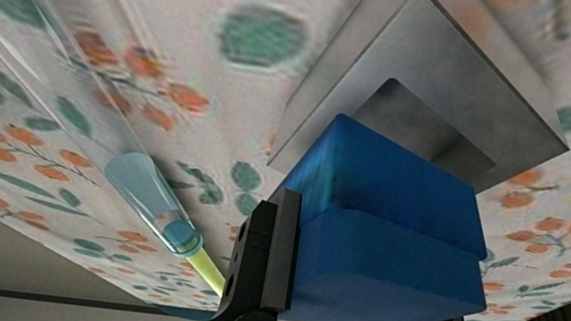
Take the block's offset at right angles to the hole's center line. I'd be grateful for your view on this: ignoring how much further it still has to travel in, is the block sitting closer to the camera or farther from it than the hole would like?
closer
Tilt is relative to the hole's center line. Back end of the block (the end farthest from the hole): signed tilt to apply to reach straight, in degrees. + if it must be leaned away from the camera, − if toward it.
-2°
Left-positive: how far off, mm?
13 mm
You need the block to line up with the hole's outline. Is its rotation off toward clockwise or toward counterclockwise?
It's off toward counterclockwise.
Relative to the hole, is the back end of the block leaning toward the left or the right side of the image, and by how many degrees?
Toward the right side, 4 degrees
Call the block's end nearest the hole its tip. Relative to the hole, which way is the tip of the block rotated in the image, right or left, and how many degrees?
Left, 4 degrees
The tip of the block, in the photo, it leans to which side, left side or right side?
left
